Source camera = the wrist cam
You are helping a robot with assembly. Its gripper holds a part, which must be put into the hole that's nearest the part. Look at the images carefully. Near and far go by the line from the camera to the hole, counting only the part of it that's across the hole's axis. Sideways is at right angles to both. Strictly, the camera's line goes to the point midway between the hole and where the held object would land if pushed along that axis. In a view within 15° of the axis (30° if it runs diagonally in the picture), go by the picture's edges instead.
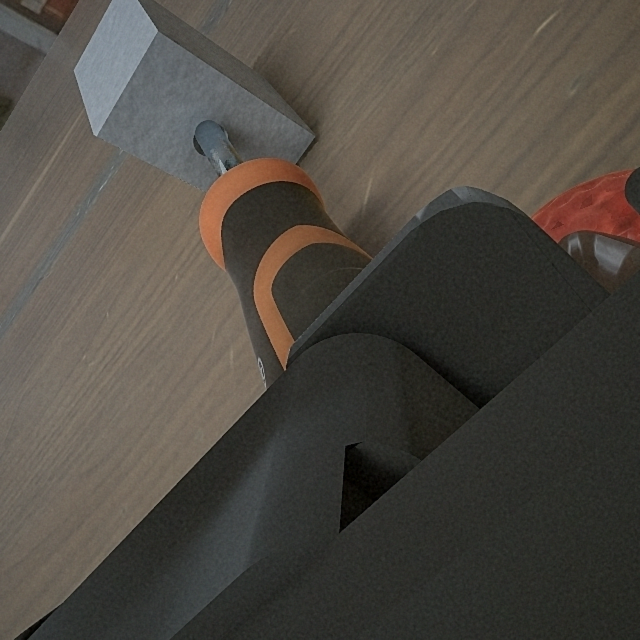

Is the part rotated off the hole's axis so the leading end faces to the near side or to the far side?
Near side

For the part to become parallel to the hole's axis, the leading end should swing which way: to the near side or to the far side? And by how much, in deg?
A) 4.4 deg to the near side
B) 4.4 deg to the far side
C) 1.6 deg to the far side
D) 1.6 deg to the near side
C

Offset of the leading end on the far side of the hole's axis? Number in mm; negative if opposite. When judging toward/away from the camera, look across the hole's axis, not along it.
-4

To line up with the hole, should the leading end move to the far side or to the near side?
Far side

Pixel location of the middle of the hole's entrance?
x=210, y=140

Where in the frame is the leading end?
x=207, y=132

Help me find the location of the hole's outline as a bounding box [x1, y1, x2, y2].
[193, 123, 228, 156]

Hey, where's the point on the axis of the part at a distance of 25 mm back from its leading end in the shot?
x=231, y=169

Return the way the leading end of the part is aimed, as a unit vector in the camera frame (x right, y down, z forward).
[-0.39, -0.63, 0.68]

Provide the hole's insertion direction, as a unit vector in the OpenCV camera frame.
[-0.37, -0.61, 0.70]

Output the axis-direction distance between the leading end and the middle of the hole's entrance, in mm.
1

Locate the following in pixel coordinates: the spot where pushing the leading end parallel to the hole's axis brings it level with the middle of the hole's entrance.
x=206, y=130

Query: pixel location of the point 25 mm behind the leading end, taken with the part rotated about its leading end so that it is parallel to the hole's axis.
x=229, y=168

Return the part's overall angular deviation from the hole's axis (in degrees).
1.6
